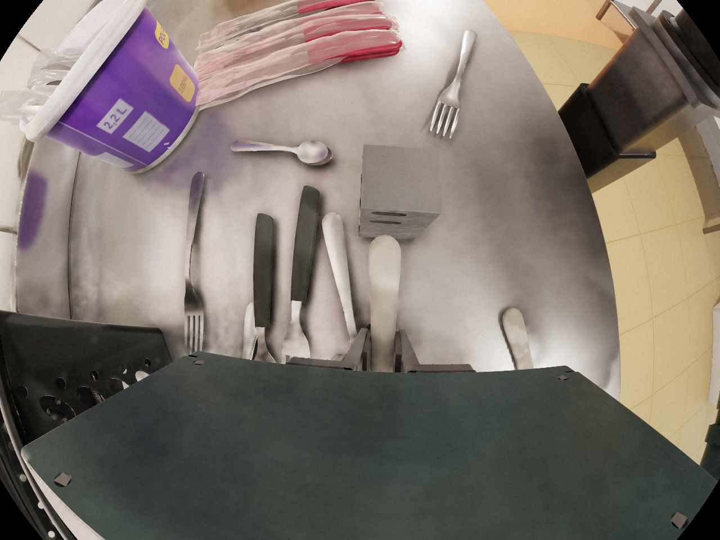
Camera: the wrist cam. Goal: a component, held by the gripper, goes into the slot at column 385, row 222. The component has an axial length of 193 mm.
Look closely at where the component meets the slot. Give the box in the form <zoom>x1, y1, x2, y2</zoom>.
<zoom>280, 190, 450, 360</zoom>
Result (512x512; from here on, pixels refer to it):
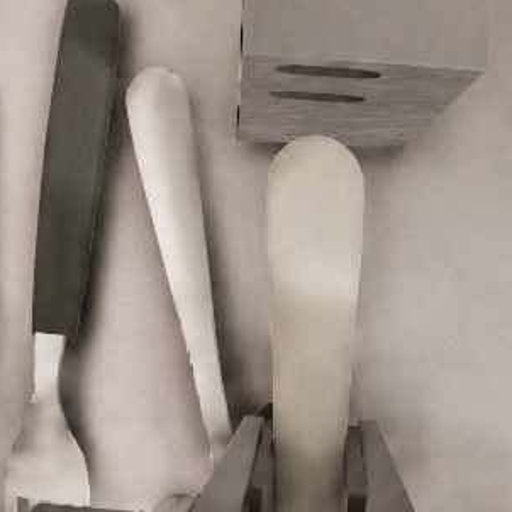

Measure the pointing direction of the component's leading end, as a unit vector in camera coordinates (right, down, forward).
[0.02, -1.00, 0.03]

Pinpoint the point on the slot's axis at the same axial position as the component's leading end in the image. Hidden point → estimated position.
(316, 142)

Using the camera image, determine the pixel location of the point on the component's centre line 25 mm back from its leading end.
(314, 261)

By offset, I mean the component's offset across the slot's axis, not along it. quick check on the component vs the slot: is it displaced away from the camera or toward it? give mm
toward the camera, 6.9 mm

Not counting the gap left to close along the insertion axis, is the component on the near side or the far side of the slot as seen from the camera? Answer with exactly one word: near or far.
near

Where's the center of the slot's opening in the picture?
(317, 96)

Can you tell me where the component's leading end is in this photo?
(316, 135)

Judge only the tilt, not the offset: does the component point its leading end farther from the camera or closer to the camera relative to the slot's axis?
Closer

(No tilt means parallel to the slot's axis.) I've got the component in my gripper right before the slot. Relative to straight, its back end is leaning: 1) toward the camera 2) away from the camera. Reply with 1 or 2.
2

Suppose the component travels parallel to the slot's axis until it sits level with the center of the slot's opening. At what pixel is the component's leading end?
(317, 88)
